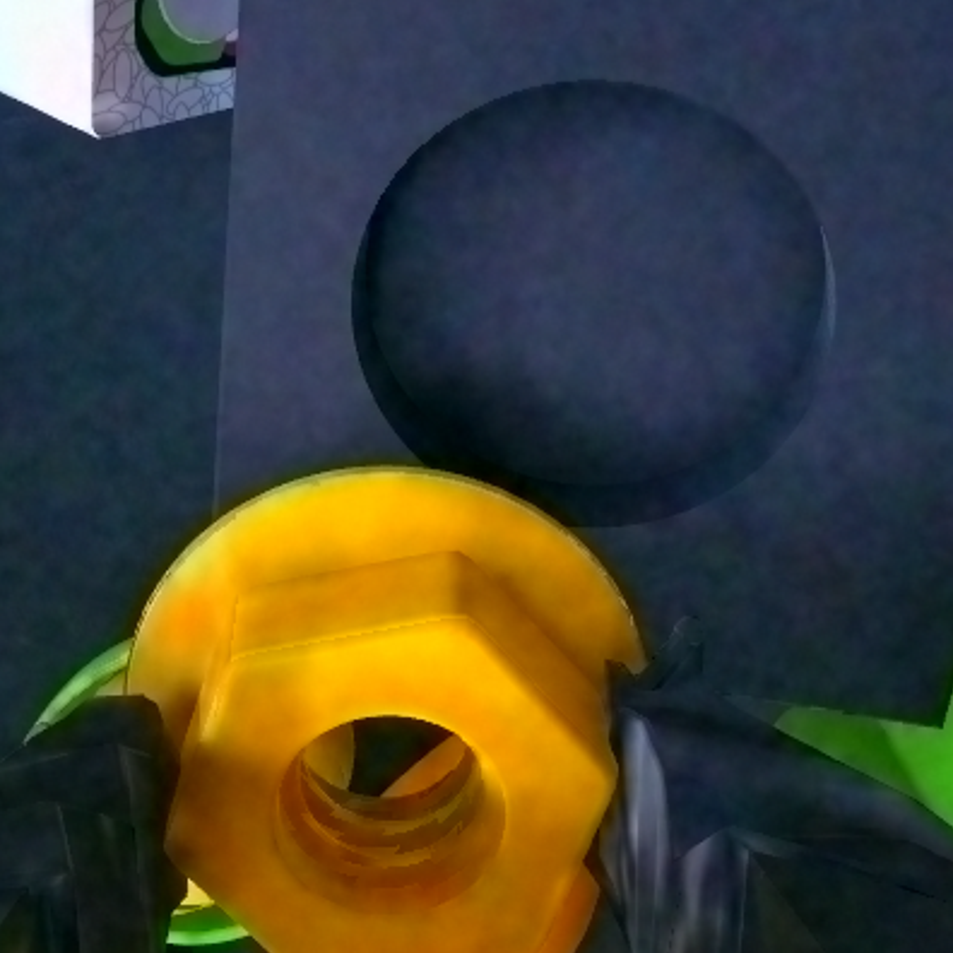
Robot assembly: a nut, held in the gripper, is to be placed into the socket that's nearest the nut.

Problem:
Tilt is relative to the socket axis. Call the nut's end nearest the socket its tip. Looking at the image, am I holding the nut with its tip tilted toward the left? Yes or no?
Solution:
Yes
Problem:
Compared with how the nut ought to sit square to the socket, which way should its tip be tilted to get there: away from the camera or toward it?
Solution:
Toward it
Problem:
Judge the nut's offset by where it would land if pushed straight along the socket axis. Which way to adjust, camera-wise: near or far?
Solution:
Near.
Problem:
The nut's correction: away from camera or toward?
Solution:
Toward the camera.
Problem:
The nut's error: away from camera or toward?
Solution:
Away from the camera.
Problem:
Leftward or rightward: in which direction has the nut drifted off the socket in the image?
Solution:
Leftward
